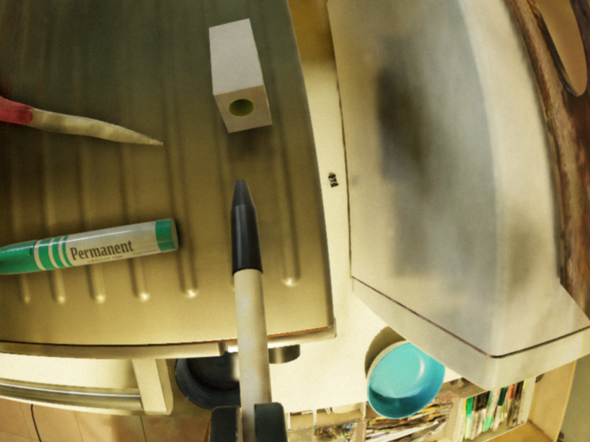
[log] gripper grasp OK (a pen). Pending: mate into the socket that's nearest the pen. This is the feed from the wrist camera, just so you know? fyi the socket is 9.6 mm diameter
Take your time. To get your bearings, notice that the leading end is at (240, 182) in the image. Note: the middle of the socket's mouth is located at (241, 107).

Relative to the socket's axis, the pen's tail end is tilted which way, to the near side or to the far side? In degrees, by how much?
7.3° to the near side

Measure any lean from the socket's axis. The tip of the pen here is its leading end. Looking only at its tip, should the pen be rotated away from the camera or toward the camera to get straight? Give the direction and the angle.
Toward the camera, 7.3°

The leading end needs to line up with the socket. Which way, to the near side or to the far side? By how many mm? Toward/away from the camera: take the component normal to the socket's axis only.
4.9 mm to the near side

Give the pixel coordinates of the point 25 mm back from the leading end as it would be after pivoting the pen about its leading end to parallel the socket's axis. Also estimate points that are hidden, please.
(247, 251)

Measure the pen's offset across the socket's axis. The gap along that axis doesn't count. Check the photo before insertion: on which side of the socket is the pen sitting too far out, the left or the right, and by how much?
The left, 3.4 mm

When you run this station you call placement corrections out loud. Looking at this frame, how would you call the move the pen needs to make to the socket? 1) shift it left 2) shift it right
2

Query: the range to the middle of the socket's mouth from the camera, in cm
13.2 cm

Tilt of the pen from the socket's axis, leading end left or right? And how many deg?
0.9° right

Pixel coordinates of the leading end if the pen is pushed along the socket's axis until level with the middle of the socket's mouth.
(233, 117)

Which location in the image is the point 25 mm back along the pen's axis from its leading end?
(245, 247)

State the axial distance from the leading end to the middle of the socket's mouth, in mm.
29.4

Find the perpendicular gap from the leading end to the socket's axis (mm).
5.9
